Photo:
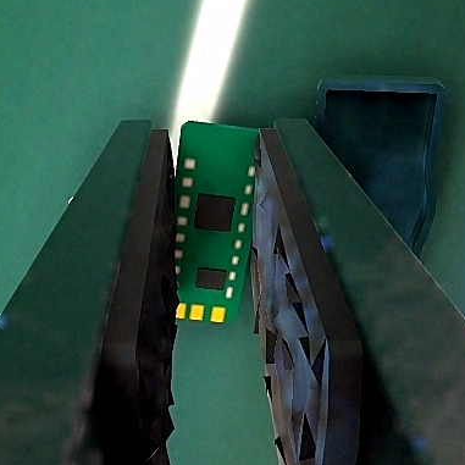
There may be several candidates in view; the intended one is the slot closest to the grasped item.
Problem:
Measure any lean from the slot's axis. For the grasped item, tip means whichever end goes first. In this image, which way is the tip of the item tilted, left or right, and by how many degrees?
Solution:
Left, 12 degrees
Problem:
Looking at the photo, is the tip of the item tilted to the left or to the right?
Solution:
To the left.
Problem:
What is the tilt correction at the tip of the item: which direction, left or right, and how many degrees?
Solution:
Right, 12°
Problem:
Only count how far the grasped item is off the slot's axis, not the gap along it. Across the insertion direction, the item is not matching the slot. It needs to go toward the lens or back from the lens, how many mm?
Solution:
Toward the lens, 4 mm.
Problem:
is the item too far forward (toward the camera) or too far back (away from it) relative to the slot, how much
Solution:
too far back, 4 mm
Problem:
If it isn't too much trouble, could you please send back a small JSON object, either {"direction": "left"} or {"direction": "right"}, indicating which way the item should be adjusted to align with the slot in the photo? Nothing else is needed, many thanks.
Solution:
{"direction": "right"}
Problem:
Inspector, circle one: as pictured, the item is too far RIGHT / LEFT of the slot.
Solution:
Left
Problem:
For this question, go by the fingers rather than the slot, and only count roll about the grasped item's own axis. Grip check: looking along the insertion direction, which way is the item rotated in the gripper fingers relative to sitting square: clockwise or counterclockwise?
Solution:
Clockwise
